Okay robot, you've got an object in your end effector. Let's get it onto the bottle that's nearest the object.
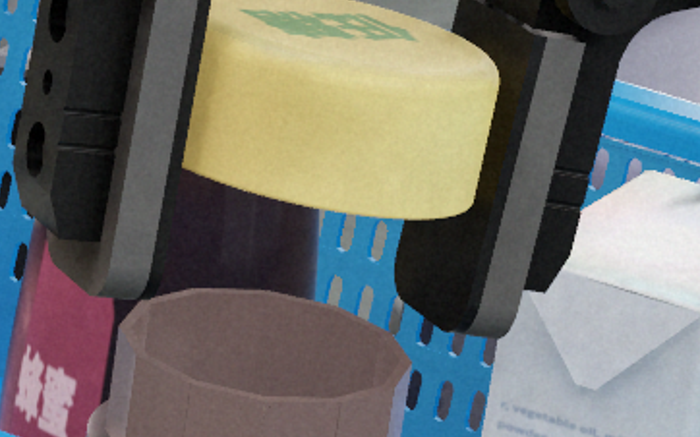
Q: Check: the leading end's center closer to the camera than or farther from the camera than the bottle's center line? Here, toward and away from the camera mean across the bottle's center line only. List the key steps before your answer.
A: Leading end at (303, 165), bottle at (265, 344)
Gap along the axis ≈ 21.9 mm
Pushed straight on, it lands at (278, 337)
Its miss has a component of 8.0 px farther from the camera
Scale that way ≈ 3.14 px/mm
Offset = 8.0 / 3.14 = 2.5 mm
Answer: farther
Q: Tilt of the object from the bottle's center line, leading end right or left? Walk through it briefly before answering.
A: Leading end at (303, 165)
10 mm back along its center line: (321, 83)
If it were straight, that would be at (315, 85)
The difference has a component of 6.5 px right
At about 8.61 px/mm, that's 6.5 / 8.61 = 0.8 mm
Its rear end leans asin(0.8 / 10) = 5° that way, so its leading end points left
Answer: left
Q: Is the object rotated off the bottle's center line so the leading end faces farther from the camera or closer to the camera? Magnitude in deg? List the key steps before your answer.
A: Leading end at (303, 165)
10 mm back along its center line: (321, 83)
If it were straight, that would be at (315, 85)
The difference has a component of 3.2 px farther from the camera
At about 2.77 px/mm, that's 3.2 / 2.77 = 1.2 mm
Its rear end leans asin(1.2 / 10) = 7° that way, so its leading end points closer to the camera
Answer: closer, 7 degrees
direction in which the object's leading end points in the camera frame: [-0.21, 0.95, 0.22]
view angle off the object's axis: 77 degrees
